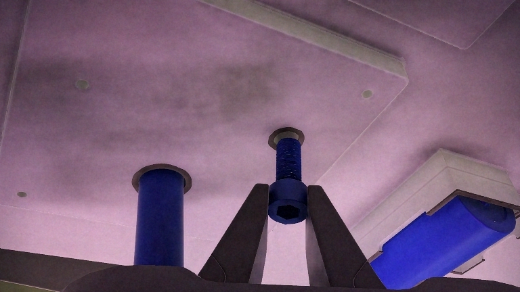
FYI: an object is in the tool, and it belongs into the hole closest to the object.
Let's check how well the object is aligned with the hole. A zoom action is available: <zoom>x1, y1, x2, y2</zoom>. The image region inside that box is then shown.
<zoom>210, 110, 350, 250</zoom>
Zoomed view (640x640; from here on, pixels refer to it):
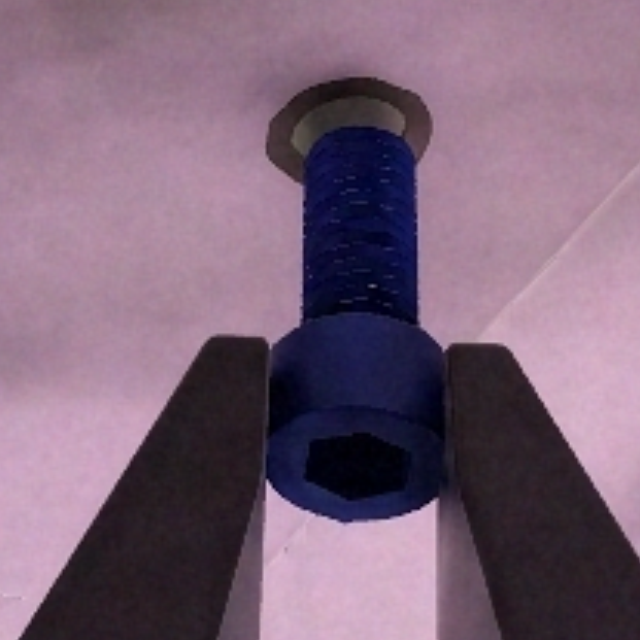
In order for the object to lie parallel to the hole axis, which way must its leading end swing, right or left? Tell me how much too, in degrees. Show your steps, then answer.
Leading end at (360, 159)
20 mm back along its center line: (354, 367)
If it were straight, that would be at (400, 378)
The difference has a component of 43.1 px left
At about 14.64 px/mm, that's 43.1 / 14.64 = 2.9 mm
Its tail end leans asin(2.9 / 20) = 8° that way, so its leading end points right
Final answer: Left, 8 degrees
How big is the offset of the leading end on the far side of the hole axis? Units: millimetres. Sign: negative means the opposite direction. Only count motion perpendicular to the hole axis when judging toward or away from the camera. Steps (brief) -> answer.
Leading end at (360, 159), hole at (349, 136)
Gap along the axis ≈ 3.9 mm
Pushed straight in, it lands at (353, 120)
Its miss has a component of 14.9 px to the near side
Scale that way ≈ 8.67 px/mm
Offset = 14.9 / 8.67 = 1.7 mm
Final answer: -1.7
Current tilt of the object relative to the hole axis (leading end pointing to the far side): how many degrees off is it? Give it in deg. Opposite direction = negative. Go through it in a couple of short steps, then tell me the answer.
Leading end at (360, 159)
20 mm back along its center line: (354, 367)
If it were straight, that would be at (400, 378)
The difference has a component of 14.6 px to the near side
At about 8.41 px/mm, that's 14.6 / 8.41 = 1.7 mm
Its tail end leans asin(1.7 / 20) = 5° that way, so its leading end points to the far side
Final answer: +5
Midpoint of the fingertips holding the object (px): (336, 392)
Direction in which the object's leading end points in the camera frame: [0.06, -0.71, 0.70]
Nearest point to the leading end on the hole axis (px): (356, 174)
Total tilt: 10 degrees
